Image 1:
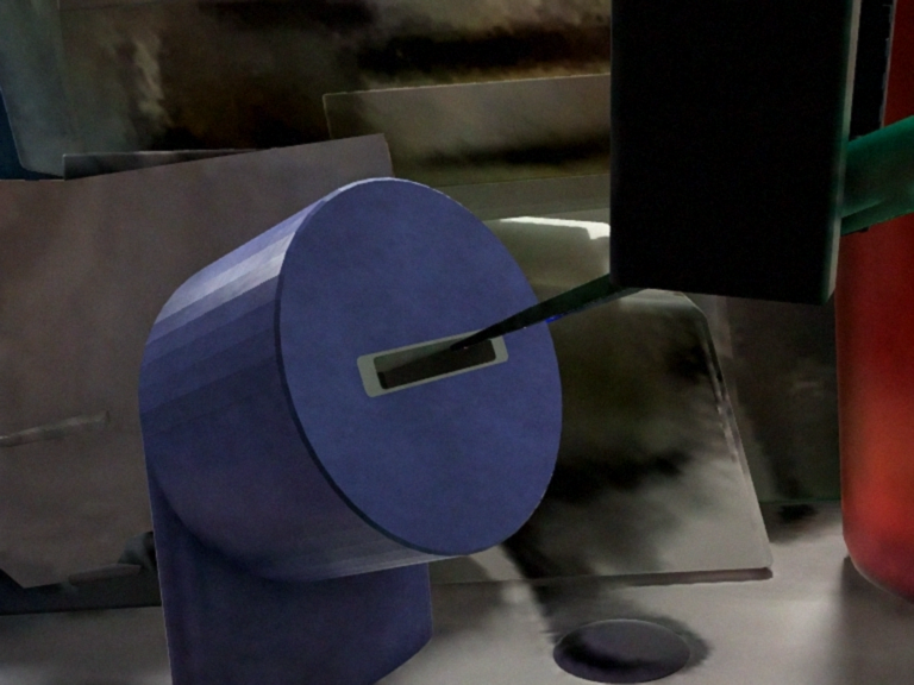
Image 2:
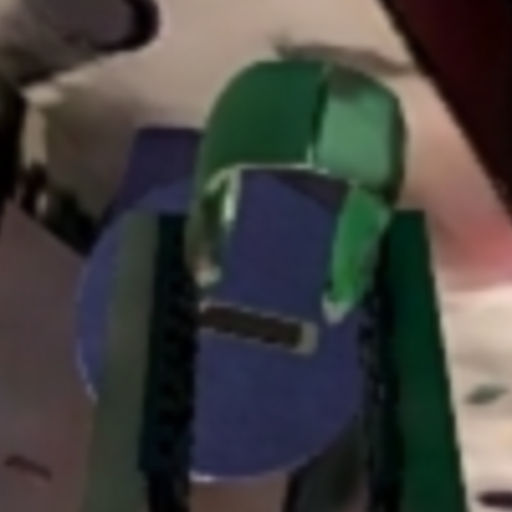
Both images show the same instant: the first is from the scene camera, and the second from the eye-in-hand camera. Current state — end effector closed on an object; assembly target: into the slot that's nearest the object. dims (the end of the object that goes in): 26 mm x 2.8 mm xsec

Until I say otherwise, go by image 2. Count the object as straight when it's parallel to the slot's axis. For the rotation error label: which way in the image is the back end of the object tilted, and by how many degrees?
Left, 6°
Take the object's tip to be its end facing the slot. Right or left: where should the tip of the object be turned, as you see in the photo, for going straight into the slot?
left
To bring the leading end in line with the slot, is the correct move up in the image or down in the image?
Up
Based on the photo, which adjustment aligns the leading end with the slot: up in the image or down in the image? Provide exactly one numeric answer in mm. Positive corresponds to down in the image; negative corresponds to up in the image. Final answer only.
-0.9
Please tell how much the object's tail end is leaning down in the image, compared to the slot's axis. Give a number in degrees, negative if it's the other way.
1
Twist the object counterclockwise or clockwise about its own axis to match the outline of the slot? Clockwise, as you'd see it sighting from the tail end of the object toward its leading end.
Clockwise
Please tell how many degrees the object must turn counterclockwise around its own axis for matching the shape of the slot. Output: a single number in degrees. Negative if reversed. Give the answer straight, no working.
-3
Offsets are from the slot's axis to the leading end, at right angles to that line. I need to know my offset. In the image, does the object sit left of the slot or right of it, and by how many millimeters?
Right of it, 4.4 mm
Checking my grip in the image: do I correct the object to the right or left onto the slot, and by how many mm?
Left, 4.4 mm
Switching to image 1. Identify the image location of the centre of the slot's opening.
(438, 359)
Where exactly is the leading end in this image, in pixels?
(497, 335)
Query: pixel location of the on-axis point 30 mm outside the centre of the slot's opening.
(580, 307)
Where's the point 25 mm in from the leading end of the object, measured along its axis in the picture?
(639, 277)
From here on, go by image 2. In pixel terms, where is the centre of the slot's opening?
(233, 321)
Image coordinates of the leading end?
(265, 313)
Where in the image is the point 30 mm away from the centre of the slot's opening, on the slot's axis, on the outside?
(250, 296)
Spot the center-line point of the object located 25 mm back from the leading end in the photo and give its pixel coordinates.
(270, 292)
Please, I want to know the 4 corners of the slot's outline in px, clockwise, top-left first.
(167, 293), (303, 324), (298, 349), (161, 318)
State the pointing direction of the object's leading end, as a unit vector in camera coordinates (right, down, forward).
[-0.02, 0.14, 0.99]
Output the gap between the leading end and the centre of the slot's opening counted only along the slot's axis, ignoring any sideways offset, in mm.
17.2
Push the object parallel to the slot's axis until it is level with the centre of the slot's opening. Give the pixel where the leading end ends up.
(254, 326)
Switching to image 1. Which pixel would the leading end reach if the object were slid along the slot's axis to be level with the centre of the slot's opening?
(420, 363)
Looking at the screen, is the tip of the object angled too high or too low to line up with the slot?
Too low
